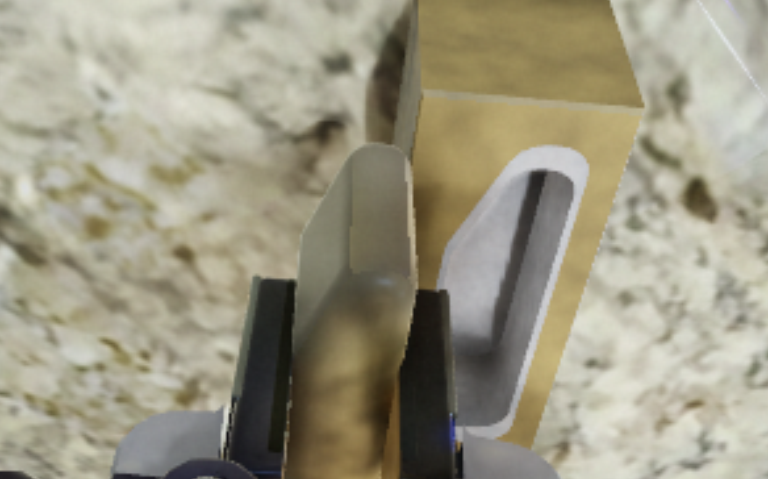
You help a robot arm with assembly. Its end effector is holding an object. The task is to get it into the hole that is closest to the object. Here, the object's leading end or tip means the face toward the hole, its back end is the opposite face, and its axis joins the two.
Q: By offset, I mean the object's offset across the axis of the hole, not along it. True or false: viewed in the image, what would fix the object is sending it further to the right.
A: True

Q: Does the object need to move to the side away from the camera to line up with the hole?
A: Yes

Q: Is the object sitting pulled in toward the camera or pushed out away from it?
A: Pulled in toward the camera, 8.9 mm.
